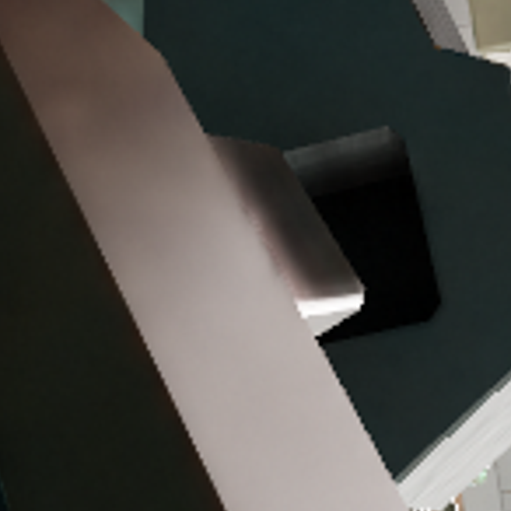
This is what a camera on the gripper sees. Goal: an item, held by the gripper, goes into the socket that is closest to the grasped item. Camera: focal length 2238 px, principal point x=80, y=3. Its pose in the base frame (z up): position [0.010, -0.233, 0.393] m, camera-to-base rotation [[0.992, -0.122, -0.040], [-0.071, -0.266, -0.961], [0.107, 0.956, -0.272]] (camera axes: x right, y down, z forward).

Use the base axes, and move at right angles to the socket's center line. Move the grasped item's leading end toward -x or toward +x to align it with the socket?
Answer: +x
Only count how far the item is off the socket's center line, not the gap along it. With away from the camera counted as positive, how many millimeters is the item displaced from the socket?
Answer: 2.9 mm
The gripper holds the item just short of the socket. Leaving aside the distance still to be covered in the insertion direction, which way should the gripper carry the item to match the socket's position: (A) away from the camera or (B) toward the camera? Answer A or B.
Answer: B
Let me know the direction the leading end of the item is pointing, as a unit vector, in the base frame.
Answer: [0.25, -0.96, -0.13]
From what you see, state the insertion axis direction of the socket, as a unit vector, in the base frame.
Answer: [0.29, -0.96, 0.00]
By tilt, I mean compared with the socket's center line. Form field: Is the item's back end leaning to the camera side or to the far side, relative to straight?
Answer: The back end leans 5.4° to the camera side.
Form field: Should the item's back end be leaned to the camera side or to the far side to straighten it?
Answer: The back end should be leaned 5.4° to the far side.
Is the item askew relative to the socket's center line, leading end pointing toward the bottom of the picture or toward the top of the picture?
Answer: up
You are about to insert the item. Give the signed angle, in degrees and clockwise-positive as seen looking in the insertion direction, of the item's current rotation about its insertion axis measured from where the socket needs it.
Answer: -18.3°
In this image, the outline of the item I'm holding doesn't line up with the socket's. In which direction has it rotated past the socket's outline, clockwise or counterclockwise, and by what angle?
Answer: Counterclockwise, 18.3°.
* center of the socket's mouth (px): x=316, y=244
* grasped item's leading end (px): x=237, y=273
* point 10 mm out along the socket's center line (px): x=283, y=228
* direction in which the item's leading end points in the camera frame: [0.31, 0.10, 0.95]
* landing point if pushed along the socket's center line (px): x=263, y=283
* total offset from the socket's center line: 0.55 cm
